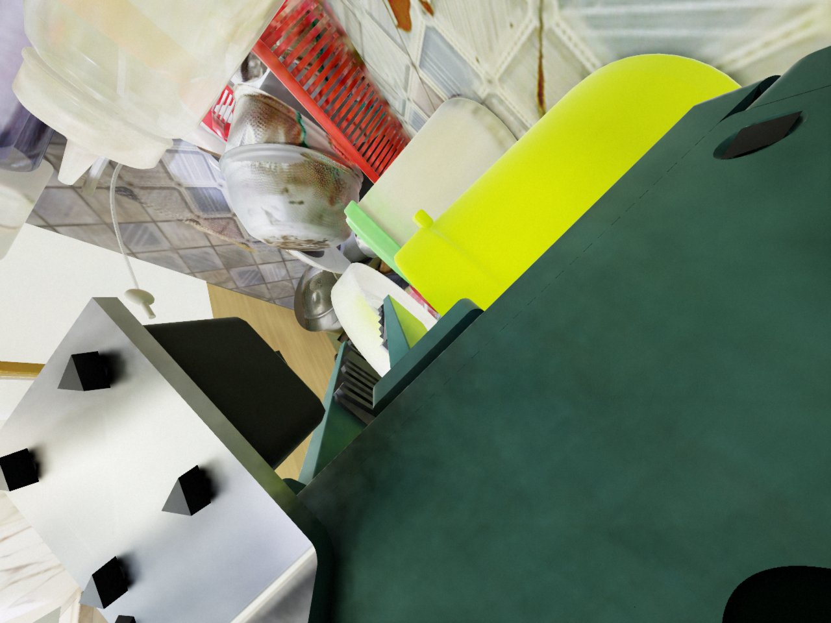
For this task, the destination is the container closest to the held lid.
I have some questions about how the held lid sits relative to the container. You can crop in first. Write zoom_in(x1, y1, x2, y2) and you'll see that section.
zoom_in(290, 270, 590, 570)
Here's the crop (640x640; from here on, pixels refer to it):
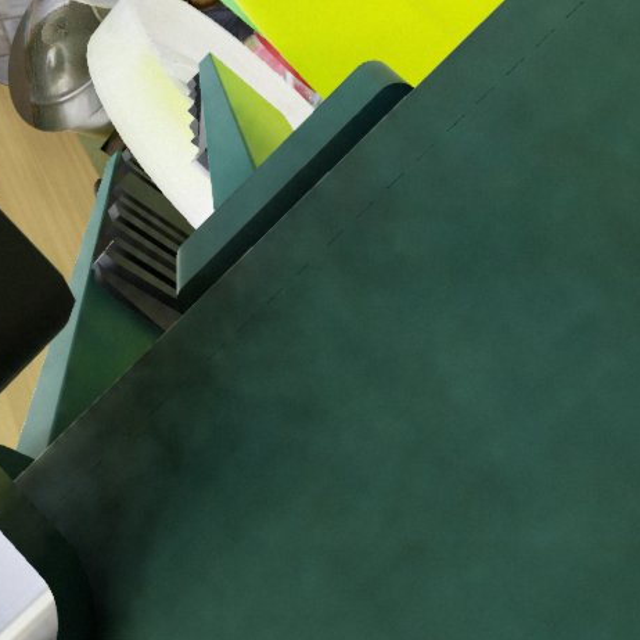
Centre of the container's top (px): (372, 118)
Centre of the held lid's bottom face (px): (292, 124)
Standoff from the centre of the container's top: 19.1 mm
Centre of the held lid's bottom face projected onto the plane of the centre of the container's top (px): (335, 80)
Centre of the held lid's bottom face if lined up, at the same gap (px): (327, 163)
